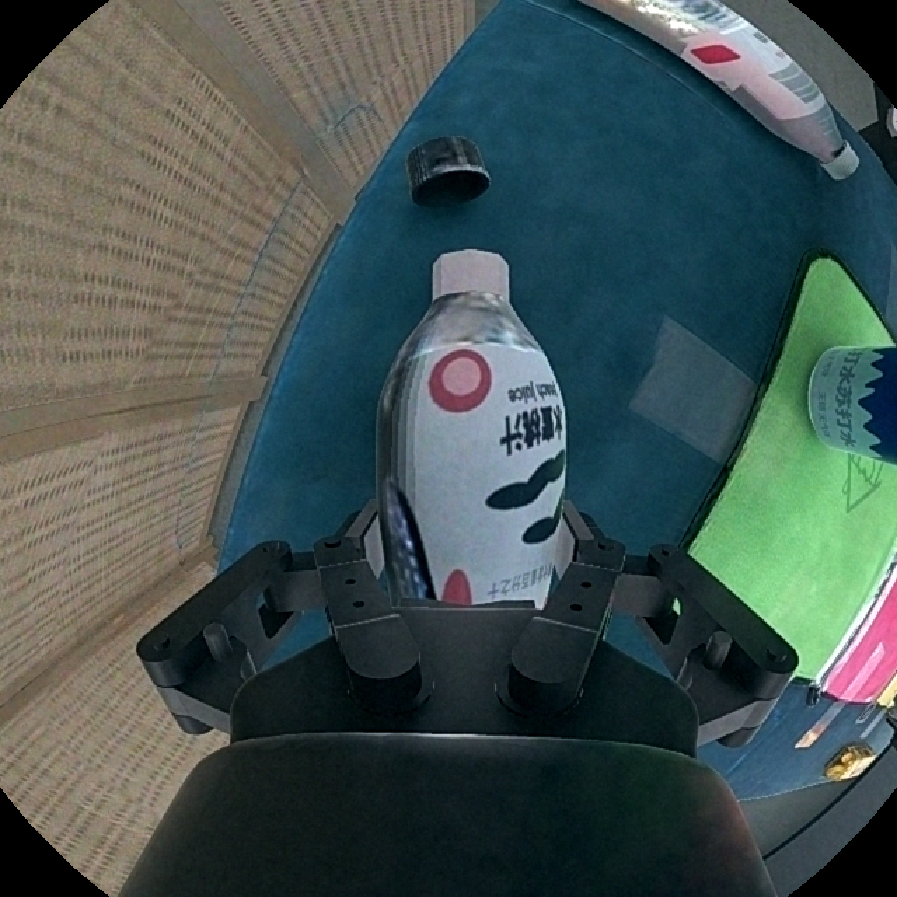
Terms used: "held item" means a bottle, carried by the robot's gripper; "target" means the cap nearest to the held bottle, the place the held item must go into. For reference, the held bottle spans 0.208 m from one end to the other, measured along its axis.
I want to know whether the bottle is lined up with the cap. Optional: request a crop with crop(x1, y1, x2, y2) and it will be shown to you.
crop(230, 130, 700, 600)
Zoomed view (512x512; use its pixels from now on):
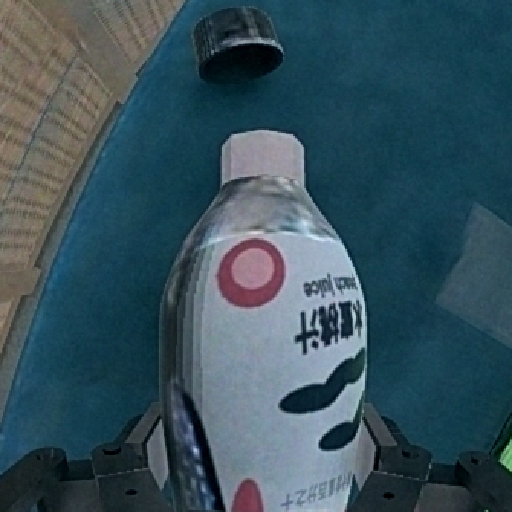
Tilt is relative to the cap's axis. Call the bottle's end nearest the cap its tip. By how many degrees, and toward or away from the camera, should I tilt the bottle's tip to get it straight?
7 degrees, toward the camera.
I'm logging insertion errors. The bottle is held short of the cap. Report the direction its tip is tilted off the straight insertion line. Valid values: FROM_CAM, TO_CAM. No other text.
FROM_CAM
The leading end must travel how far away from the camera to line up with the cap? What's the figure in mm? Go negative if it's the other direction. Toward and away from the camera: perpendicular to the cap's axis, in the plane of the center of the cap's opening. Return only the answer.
7.7
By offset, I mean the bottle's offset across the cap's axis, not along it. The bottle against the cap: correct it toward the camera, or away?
away
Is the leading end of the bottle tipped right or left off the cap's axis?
Right
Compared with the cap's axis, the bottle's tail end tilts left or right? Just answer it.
Left
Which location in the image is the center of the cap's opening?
[241, 65]
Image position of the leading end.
[262, 146]
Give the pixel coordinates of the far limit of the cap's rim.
[245, 80]
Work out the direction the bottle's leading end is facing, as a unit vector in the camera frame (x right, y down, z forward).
[0.00, -1.00, -0.08]
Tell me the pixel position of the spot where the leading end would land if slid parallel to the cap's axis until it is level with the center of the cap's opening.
[239, 56]
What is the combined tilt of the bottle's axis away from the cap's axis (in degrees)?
13°
